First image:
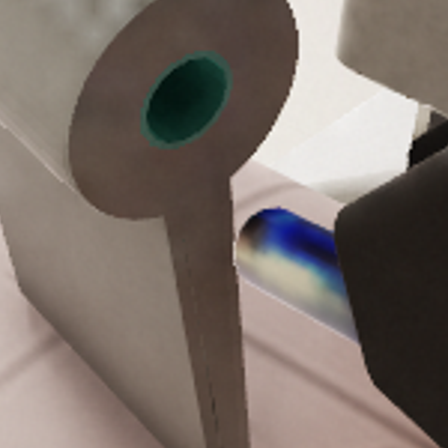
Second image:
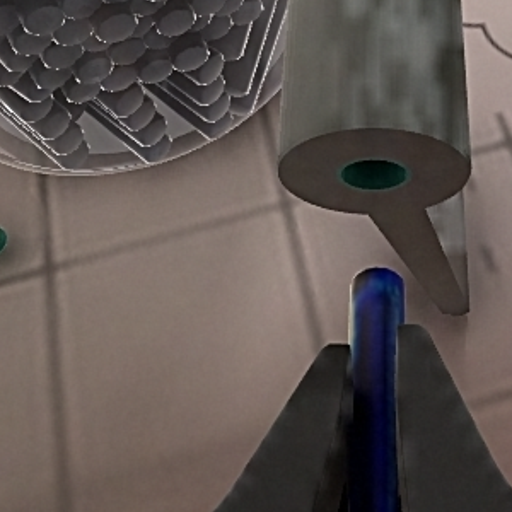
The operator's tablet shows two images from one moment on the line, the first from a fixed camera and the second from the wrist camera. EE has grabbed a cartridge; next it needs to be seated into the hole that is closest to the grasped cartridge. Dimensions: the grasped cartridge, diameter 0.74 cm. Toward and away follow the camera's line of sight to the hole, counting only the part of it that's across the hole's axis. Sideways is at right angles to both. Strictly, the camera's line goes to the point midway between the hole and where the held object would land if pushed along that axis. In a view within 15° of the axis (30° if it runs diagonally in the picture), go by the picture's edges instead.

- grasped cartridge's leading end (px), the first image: (262, 243)
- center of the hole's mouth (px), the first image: (186, 100)
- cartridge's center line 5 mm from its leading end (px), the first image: (300, 263)
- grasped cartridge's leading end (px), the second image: (377, 280)
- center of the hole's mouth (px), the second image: (374, 175)
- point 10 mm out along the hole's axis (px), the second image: (373, 244)
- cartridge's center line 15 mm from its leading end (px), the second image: (377, 383)
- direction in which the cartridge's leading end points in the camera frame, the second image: [0.00, -0.66, 0.75]
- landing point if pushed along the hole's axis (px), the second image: (377, 201)
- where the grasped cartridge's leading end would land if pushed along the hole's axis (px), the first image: (181, 174)
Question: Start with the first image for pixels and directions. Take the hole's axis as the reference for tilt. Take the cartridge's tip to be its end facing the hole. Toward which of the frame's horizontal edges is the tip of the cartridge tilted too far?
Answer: Toward the bottom edge
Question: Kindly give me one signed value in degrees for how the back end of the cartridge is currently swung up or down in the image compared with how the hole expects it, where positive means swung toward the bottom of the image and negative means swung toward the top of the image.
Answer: -10°
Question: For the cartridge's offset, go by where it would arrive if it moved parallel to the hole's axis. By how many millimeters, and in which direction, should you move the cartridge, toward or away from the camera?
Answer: 6 mm toward the camera
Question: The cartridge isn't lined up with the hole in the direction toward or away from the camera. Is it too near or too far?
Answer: Too far
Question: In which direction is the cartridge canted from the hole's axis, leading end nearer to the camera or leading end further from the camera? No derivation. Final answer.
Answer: further
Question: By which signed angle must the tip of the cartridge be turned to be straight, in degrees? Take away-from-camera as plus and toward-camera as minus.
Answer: -10°
